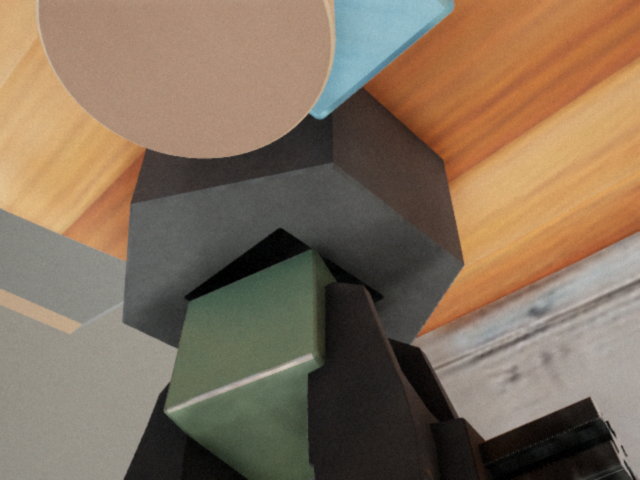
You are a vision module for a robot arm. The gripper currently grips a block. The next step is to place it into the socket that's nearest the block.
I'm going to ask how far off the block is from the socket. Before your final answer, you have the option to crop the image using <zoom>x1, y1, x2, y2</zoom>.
<zoom>80, 110, 450, 480</zoom>
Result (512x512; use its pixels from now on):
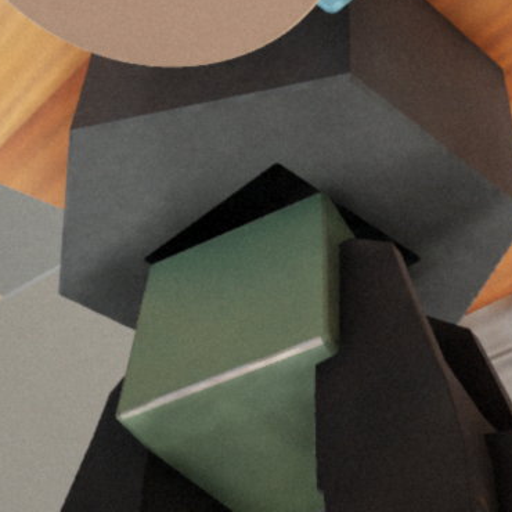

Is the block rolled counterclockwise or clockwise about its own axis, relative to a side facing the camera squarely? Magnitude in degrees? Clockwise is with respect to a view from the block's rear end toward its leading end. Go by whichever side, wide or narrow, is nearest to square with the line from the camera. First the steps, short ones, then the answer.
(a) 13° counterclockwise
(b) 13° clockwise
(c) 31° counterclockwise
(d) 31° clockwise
Across its leading end, its midline runs from (202, 326) to (371, 258)
Square to the camera, that would run from (187, 290) to (380, 296)
So it's rolled about 31° counterclockwise
So: c

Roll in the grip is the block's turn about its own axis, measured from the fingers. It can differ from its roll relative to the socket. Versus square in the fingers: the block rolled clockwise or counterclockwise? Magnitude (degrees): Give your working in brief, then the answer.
Across its leading end, its midline runs from (202, 326) to (371, 258)
Square in the fingers, that would run from (210, 334) to (364, 248)
So it's rolled about 8° clockwise
So: clockwise, 8°

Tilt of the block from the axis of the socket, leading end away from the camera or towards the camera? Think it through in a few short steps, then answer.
Leading end at (284, 293)
20 mm back along its center line: (280, 396)
If it were straight, that would be at (279, 414)
The difference has a component of 14.7 px towards the camera
At about 3.65 px/mm, that's 14.7 / 3.65 = 4.0 mm
Its rear end leans asin(4.0 / 20) = 12° that way, so its leading end points away from the camera
So: away

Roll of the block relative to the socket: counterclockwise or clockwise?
clockwise

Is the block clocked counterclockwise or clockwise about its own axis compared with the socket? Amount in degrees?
clockwise, 18°

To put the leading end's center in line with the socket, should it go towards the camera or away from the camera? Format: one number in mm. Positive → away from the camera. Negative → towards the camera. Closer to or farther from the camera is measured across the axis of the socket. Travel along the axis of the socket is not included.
-2.5

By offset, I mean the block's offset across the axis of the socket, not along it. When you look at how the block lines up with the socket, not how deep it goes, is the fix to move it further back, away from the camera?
No
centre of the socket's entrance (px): (282, 259)
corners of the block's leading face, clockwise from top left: (149, 263), (325, 187), (412, 320), (250, 381)
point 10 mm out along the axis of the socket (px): (280, 314)
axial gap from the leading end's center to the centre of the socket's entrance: 4.5 mm
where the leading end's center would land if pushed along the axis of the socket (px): (285, 269)
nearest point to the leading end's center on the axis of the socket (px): (281, 283)
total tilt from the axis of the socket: 12°
